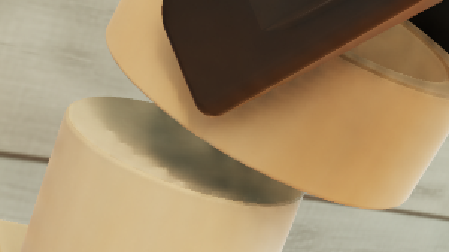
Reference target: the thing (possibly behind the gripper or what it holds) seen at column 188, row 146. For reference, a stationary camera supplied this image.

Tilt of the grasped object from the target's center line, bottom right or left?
left
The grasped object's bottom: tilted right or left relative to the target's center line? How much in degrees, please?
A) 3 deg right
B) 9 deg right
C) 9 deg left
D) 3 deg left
C
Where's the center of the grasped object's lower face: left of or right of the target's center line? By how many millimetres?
6.5 mm right
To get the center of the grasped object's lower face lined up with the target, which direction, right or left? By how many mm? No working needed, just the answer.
6.5 mm left
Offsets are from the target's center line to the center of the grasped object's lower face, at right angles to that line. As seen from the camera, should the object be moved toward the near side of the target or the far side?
near
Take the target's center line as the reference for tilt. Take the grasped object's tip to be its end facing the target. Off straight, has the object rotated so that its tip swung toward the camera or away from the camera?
Away from the camera
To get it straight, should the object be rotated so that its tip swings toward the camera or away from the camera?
Toward the camera
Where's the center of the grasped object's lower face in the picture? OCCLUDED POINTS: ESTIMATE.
(261, 111)
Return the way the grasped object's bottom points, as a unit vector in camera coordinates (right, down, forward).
[-0.50, 0.81, 0.32]
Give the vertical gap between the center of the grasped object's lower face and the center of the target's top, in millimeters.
6.0
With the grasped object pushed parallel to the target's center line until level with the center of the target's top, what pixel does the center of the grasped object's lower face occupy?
(244, 156)
